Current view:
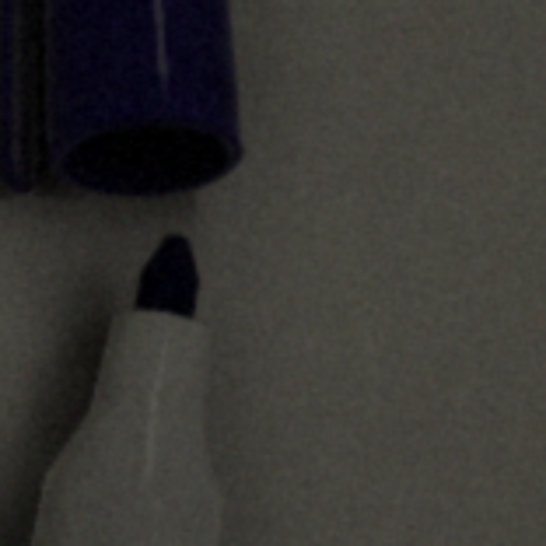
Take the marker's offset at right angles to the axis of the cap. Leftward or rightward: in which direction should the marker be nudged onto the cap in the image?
Leftward

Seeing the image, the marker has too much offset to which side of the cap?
The right

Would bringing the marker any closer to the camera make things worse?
Yes

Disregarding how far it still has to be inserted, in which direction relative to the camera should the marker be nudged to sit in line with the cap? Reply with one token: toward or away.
away

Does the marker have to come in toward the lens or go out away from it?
out

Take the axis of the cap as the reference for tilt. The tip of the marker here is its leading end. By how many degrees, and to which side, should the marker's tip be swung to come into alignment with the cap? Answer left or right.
12 degrees, left
